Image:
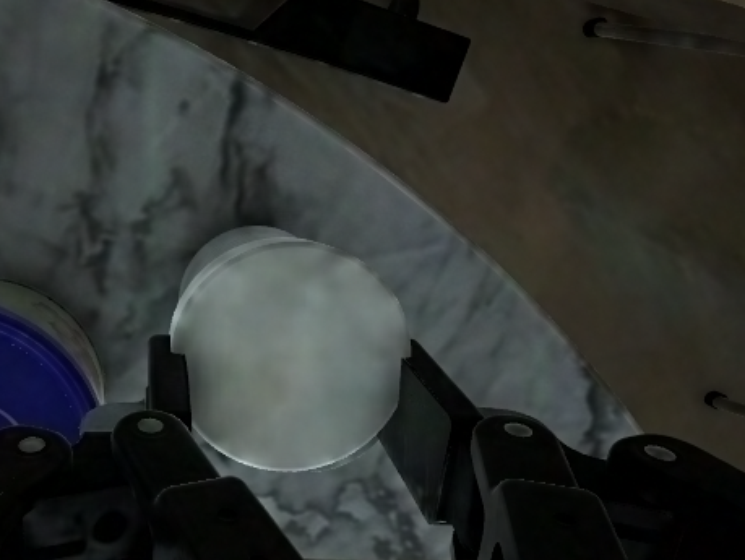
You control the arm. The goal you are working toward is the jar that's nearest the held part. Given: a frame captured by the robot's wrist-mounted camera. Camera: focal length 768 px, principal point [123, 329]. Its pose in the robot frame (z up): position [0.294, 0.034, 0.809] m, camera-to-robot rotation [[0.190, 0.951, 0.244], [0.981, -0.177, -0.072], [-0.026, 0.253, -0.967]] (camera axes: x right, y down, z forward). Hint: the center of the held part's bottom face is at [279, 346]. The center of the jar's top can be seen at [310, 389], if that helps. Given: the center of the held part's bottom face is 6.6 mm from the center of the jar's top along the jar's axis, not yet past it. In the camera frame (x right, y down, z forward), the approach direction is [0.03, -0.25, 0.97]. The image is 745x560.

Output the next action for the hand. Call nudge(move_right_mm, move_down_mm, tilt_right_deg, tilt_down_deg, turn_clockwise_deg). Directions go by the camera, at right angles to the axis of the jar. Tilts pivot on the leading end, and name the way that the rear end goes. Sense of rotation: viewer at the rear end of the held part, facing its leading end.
nudge(8.8, 12.0, 0, 5, 0)
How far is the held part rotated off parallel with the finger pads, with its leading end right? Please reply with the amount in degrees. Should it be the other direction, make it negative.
1
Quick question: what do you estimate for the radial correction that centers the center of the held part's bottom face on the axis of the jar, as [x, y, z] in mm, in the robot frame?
[13.5, 6.3, 0.0]
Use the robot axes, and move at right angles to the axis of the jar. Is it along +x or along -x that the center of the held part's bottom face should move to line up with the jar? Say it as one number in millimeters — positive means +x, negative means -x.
13
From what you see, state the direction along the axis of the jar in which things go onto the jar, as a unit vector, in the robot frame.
[0.00, 0.00, -1.00]
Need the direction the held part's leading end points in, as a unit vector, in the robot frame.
[0.08, -0.02, -1.00]
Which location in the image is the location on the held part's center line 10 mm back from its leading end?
[288, 355]
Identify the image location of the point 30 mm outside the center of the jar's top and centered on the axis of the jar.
[343, 442]
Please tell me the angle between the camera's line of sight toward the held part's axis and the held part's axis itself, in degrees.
15 degrees
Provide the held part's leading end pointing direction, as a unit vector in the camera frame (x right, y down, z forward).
[0.02, -0.17, 0.98]
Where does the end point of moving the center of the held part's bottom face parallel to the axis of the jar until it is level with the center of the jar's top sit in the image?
[274, 338]
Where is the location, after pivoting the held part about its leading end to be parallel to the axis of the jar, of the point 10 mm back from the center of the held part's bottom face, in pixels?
[287, 359]
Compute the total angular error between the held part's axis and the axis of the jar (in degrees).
5 degrees
